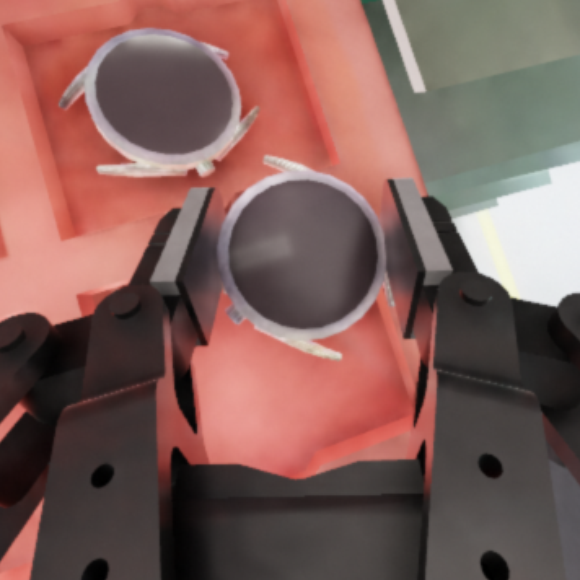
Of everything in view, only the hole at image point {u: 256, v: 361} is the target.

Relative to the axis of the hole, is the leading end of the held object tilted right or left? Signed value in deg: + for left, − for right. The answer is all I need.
2
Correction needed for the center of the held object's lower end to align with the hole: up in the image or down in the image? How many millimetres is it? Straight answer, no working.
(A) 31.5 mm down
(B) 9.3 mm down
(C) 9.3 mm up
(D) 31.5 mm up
A
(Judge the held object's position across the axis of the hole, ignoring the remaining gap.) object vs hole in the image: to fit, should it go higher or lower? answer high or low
low
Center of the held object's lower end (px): [300, 257]
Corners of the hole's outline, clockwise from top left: [70, 280], [352, 198], [432, 437], [145, 551]
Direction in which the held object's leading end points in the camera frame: [-0.14, 0.12, 0.98]
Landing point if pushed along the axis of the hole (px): [297, 260]
